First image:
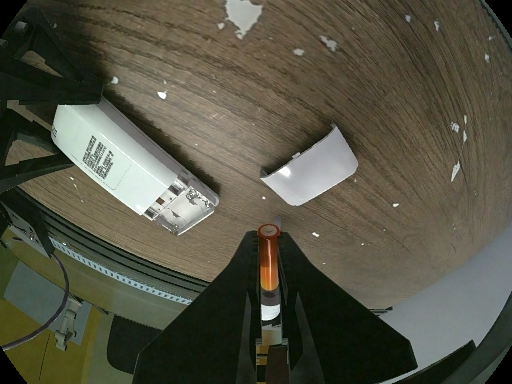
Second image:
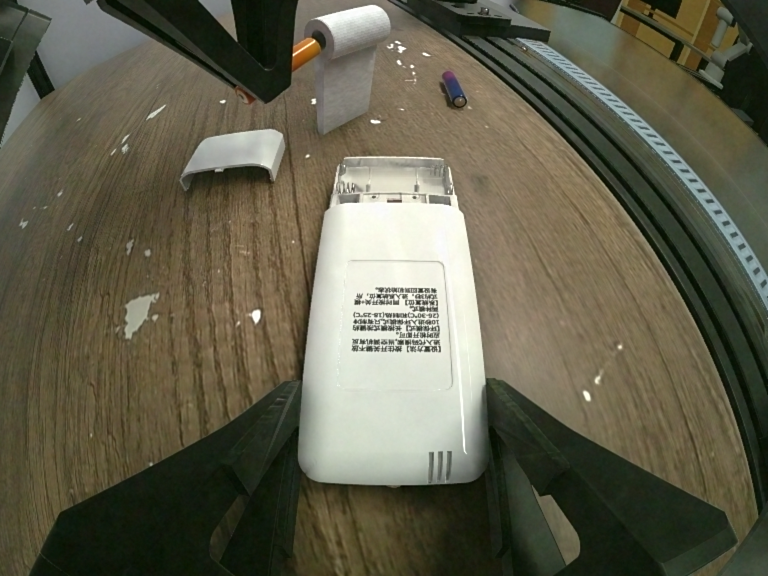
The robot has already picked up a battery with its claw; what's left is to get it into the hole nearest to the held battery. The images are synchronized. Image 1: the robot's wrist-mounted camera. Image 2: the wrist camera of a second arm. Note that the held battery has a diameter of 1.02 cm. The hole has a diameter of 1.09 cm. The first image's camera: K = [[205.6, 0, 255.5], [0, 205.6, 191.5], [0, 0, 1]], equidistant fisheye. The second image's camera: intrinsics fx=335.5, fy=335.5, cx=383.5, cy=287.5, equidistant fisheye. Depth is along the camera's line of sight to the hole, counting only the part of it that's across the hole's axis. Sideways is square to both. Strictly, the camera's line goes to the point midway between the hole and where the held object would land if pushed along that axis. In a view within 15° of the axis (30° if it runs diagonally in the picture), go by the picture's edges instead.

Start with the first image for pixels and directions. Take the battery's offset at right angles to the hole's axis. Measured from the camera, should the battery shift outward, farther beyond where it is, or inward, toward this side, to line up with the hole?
Inward

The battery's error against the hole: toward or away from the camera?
Away

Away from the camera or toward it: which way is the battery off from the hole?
away

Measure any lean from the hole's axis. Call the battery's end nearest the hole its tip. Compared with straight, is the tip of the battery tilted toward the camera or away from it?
The tip is tilted 10° toward the camera.

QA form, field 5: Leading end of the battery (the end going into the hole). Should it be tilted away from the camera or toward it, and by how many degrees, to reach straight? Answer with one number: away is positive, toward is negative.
10°

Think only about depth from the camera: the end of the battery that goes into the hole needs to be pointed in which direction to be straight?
Away from the camera

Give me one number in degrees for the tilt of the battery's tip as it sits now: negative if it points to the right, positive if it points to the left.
-6°

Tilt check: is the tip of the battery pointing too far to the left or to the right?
right

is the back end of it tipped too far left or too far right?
left
